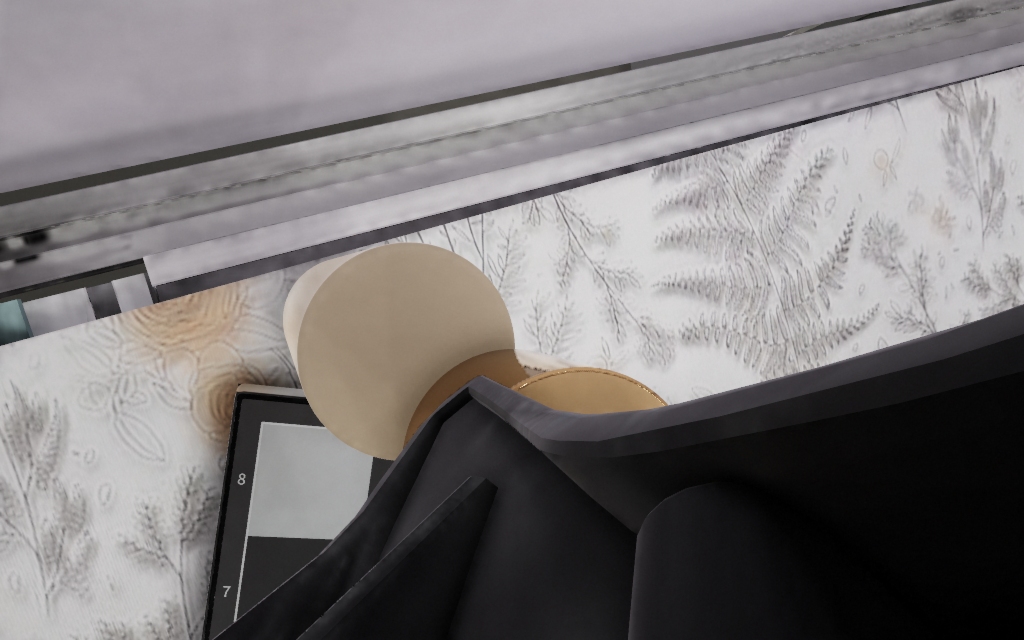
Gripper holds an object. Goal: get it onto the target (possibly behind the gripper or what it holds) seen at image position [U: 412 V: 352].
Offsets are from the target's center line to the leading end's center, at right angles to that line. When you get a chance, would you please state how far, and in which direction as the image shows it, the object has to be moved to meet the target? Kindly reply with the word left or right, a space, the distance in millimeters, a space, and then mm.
left 18.3 mm
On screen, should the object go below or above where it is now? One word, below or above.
above
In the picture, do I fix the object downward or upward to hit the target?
Fix it upward in the picture.
